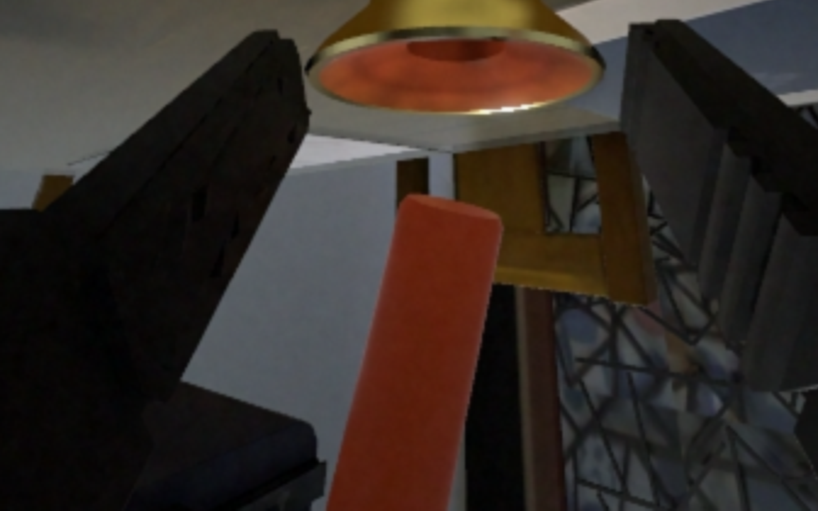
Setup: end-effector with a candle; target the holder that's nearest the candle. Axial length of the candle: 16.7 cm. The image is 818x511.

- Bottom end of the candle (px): (453, 205)
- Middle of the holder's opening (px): (457, 85)
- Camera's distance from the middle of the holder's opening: 5.9 cm
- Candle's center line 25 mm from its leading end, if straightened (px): (455, 497)
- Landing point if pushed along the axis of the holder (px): (452, 86)
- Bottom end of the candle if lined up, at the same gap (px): (458, 205)
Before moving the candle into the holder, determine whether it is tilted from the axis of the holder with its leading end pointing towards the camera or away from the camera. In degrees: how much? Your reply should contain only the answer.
Towards, 8°
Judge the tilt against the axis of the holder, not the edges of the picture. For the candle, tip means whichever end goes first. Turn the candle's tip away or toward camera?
away
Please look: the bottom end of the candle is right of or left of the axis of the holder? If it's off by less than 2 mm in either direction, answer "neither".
neither
